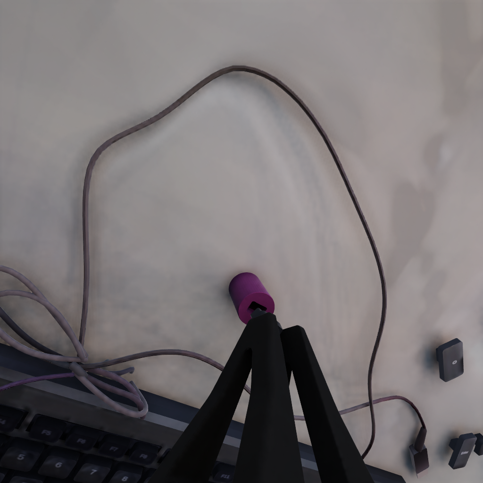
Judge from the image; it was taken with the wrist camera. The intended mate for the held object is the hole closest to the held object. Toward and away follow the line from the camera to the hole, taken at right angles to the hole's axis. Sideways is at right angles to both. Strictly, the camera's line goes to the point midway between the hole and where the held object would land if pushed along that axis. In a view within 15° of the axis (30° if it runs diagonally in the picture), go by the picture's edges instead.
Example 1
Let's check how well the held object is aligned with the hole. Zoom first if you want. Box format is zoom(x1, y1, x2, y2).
zoom(200, 250, 300, 350)
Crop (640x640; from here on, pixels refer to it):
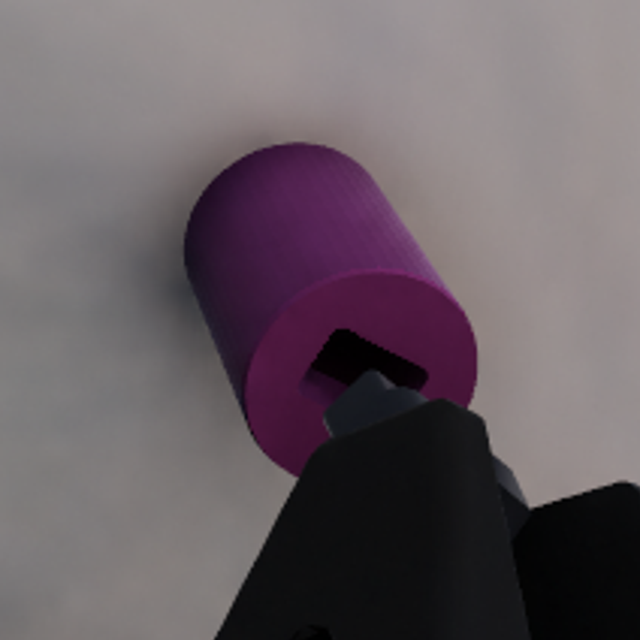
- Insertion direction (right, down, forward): [-0.23, -0.29, 0.93]
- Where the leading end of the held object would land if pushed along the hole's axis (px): [334, 332]

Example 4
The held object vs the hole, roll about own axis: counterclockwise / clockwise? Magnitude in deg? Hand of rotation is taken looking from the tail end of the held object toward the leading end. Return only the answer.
Clockwise, 12°

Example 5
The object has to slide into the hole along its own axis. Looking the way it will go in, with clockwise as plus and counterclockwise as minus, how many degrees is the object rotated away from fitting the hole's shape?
+12°
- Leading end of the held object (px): [382, 421]
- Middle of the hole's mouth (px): [363, 382]
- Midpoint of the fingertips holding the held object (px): [490, 465]

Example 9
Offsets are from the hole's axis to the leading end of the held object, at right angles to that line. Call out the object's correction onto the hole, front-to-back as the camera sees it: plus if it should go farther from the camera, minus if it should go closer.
+5 mm

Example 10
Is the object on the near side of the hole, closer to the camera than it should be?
Yes

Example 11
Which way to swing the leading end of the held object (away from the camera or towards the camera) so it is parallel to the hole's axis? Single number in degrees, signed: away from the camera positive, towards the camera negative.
3

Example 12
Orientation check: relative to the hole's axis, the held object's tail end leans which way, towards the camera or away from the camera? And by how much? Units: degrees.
Away, 3°
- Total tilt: 3°
